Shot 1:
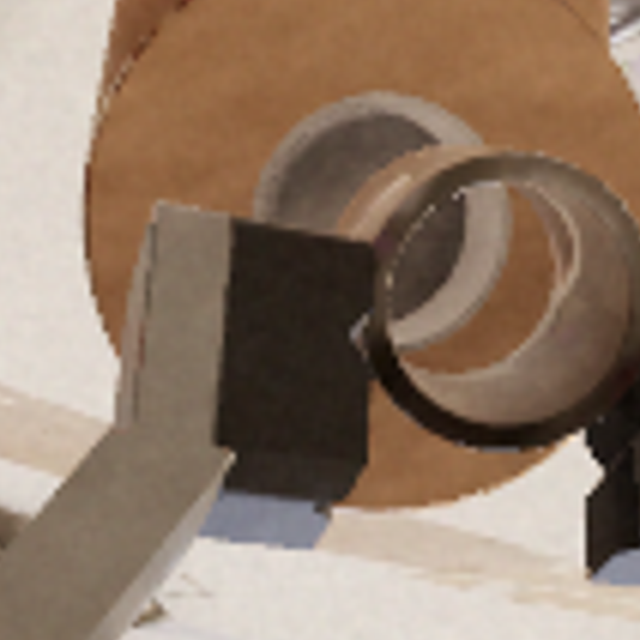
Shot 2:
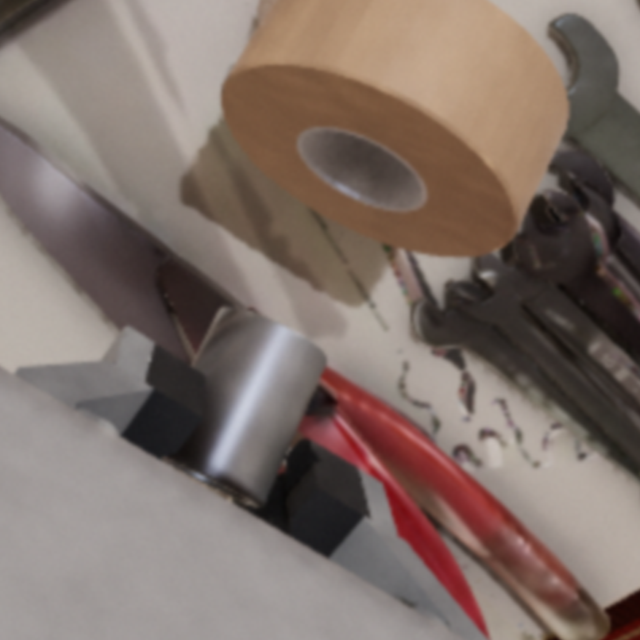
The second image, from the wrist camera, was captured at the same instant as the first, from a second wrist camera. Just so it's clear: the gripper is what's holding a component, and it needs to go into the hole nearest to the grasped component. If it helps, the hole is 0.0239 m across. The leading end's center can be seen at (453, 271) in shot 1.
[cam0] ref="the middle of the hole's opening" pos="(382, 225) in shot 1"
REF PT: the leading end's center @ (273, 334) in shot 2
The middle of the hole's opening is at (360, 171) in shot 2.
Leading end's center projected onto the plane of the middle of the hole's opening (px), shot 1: (382, 246)
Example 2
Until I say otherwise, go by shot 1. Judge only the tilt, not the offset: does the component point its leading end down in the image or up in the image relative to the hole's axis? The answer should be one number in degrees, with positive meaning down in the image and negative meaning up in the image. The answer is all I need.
-1
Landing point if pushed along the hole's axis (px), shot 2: (363, 167)
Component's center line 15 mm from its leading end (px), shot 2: (235, 415)
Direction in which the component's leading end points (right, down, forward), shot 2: [0.43, -0.87, 0.25]
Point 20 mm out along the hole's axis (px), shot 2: (309, 264)
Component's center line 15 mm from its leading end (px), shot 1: (483, 288)
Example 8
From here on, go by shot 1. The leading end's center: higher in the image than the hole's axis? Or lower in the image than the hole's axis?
Lower
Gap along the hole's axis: 34.5 mm
